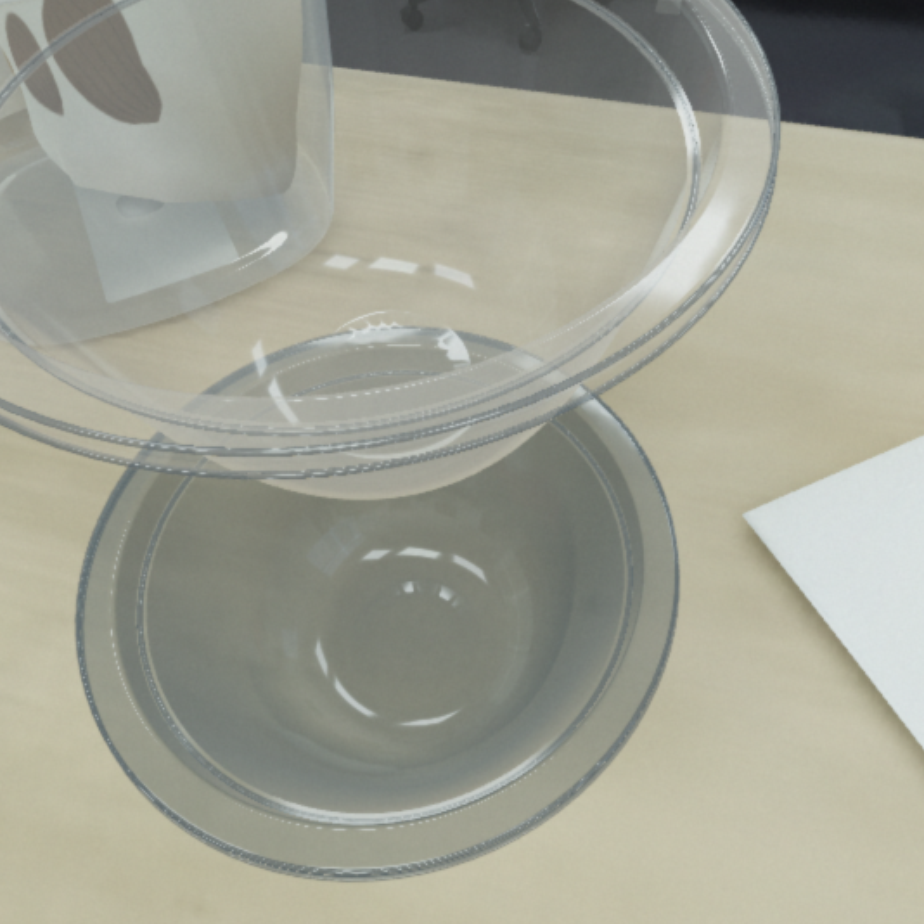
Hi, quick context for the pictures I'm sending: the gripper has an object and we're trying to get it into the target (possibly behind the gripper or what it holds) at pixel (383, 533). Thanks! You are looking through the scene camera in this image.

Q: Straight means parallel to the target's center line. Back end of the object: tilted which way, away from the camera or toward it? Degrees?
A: Toward the camera, 5°

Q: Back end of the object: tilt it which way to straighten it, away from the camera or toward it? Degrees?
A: Away from the camera, 5°

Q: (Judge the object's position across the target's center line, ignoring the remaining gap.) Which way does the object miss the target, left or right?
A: right

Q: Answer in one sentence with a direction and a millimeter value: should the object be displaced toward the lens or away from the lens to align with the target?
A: It should be displaced 29.9 mm toward the lens.

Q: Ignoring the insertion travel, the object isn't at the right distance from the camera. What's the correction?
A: Bring it closer to the camera.

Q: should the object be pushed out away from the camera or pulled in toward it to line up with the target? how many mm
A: pulled in toward the camera, 29.9 mm
